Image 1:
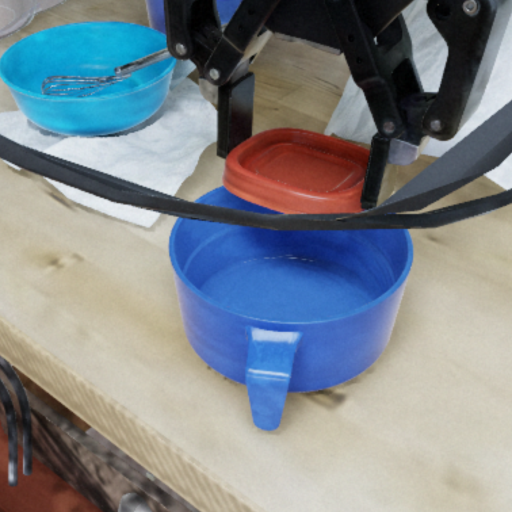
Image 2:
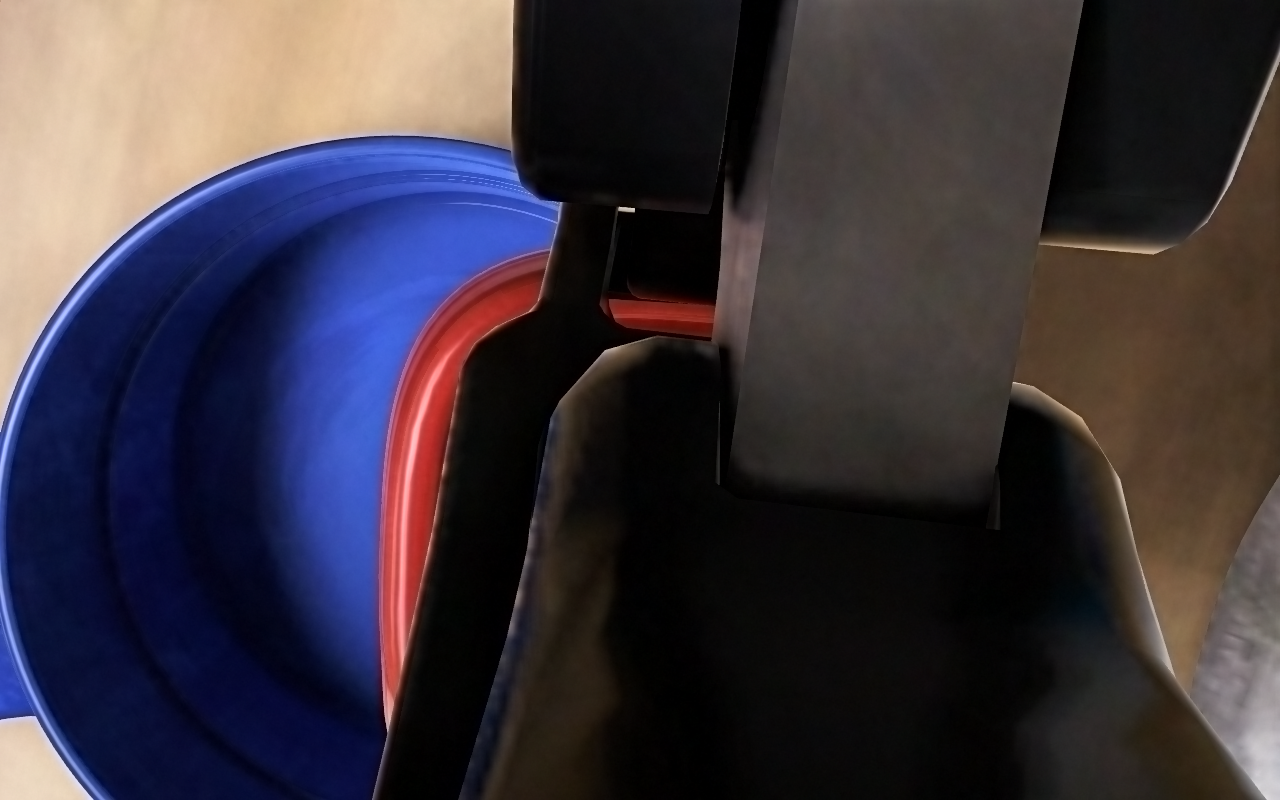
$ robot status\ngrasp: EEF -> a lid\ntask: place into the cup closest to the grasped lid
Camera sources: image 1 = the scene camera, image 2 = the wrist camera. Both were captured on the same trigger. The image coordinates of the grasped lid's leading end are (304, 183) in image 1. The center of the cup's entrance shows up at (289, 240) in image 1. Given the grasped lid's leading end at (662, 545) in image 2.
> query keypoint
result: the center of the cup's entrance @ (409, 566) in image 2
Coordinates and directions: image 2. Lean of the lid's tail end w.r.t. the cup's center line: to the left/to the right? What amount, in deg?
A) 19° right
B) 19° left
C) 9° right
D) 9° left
C

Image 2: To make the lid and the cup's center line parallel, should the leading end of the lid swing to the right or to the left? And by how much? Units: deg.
9° right

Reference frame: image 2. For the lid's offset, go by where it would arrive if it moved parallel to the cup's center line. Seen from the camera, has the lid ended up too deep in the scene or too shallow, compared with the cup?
Too shallow

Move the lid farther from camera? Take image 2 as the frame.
Yes

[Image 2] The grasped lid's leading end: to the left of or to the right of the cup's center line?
right

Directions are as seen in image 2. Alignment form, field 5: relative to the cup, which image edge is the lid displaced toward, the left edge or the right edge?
Right edge
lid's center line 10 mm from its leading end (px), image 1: (308, 163)
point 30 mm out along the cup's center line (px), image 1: (292, 183)
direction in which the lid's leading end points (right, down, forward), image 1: [-0.07, 0.83, 0.56]
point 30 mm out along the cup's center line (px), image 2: (358, 654)
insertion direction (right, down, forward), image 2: [0.01, -0.19, 0.98]
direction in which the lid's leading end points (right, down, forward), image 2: [-0.13, -0.23, 0.96]
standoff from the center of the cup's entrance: 9 mm
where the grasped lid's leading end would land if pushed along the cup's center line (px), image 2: (662, 524)
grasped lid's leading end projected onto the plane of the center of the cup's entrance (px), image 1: (303, 199)

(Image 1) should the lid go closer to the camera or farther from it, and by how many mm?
closer to the camera, 32 mm
